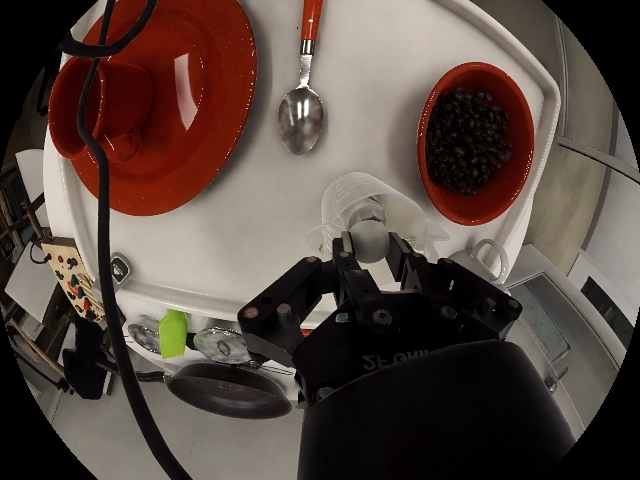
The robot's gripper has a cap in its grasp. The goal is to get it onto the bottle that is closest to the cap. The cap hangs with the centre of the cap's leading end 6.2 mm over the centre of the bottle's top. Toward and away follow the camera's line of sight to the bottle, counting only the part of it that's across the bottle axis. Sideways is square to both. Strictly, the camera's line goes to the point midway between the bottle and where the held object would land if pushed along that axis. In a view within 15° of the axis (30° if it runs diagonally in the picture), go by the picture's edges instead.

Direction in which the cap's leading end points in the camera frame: [0.03, -0.65, 0.76]
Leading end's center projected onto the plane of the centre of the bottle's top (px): (365, 233)
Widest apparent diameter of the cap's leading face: 42 px
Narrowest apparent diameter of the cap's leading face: 32 px

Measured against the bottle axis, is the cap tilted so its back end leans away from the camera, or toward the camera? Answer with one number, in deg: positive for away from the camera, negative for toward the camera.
+5

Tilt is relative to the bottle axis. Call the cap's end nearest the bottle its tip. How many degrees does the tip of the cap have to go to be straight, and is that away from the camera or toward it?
5°, away from the camera
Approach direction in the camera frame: [-0.09, -0.52, 0.85]

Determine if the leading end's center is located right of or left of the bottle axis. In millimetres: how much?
Left, 4.8 mm

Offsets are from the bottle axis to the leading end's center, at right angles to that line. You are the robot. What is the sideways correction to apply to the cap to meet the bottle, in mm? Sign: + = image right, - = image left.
+4.8 mm
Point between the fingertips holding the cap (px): (367, 243)
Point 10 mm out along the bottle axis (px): (375, 237)

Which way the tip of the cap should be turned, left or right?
It should be turned to the left.

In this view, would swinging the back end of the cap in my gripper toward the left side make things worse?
Yes
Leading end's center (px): (367, 237)
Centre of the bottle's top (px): (371, 231)
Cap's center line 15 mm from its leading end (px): (370, 251)
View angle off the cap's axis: 41°
